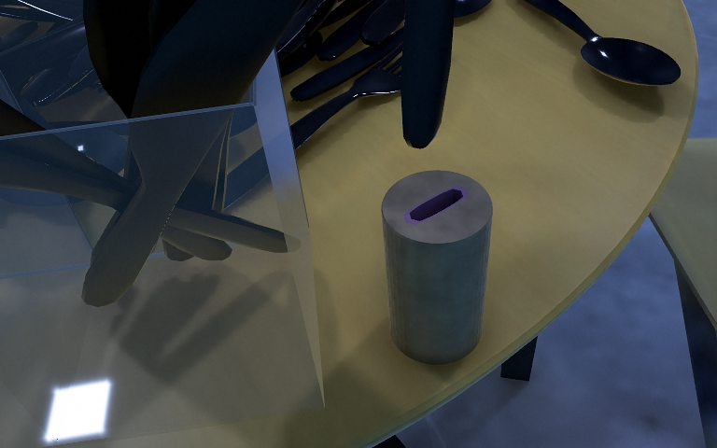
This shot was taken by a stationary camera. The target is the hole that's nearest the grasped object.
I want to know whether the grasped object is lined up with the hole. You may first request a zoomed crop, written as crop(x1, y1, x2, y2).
crop(220, 0, 580, 360)
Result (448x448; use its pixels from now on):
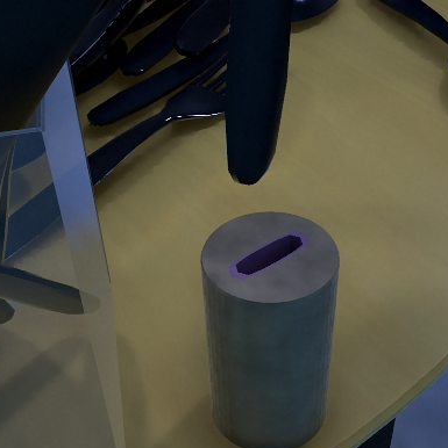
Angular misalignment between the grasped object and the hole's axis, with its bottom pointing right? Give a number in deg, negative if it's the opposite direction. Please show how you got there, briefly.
Bottom at [250, 179]
30 mm back along its center line: [256, 40]
If it were straight, that would be at [249, 35]
The difference has a component of 7.5 px right
At about 6.07 px/mm, that's 7.5 / 6.07 = 1.2 mm
Its top leans asin(1.2 / 30) = 2° that way, so its bottom points left
Answer: -2
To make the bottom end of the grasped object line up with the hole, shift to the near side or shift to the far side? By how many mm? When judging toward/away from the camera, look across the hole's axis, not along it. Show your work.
Bottom at [250, 179], hole at [269, 254]
Gap along the axis ≈ 15.7 mm
Pushed straight in, it lands at [251, 241]
Its miss has a component of 13.4 px to the far side
Scale that way ≈ 3.27 px/mm
Offset = 13.4 / 3.27 = 4.1 mm
Answer: 4.1 mm to the near side
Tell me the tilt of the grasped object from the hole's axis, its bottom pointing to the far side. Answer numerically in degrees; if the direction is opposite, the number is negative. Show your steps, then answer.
If it were straight, the grasped object would be seen about 53° from end-on
It's seen about 50° from end-on
Its top leans 53 - 50 = 3° to the near side, so its bottom points to the far side
Answer: 3
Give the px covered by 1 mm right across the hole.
5.0
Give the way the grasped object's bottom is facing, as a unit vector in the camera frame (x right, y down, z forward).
[0.04, 0.68, 0.73]
